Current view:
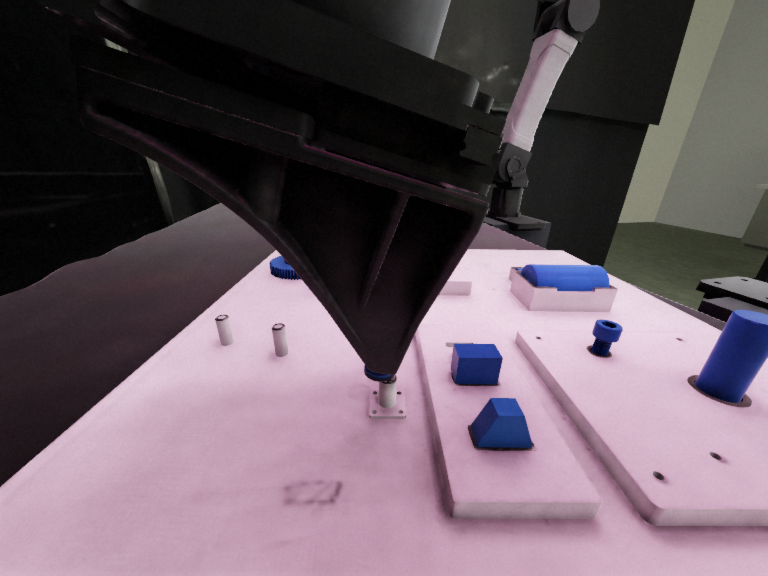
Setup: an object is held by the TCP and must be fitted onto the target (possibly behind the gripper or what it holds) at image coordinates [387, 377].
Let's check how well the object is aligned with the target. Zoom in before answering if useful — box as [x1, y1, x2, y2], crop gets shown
[330, 320, 430, 420]
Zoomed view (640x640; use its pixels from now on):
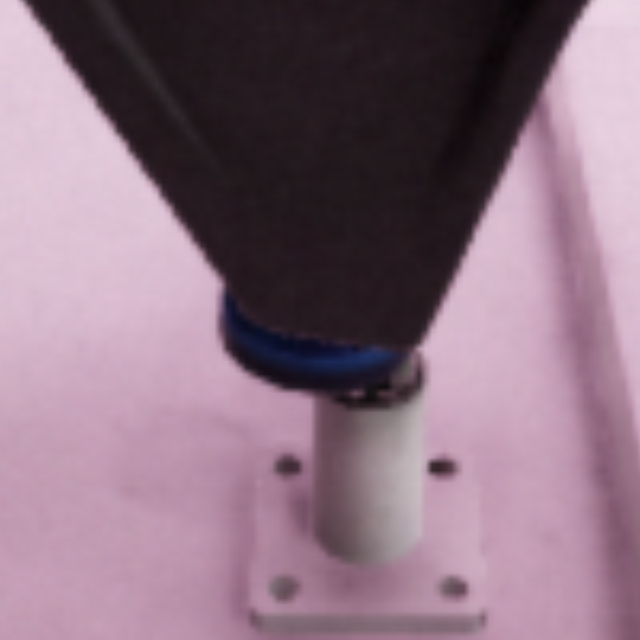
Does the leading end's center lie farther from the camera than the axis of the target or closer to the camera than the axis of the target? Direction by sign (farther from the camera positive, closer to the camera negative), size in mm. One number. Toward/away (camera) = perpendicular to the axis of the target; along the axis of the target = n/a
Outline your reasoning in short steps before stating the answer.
Leading end at (317, 332), target at (370, 364)
Gap along the axis ≈ 3.5 mm
Pushed straight on, it lands at (316, 371)
Its miss has a component of 7.7 px closer to the camera
Scale that way ≈ 9.14 px/mm
Offset = 7.7 / 9.14 = 0.8 mm
Answer: -0.8
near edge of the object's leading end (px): (314, 399)
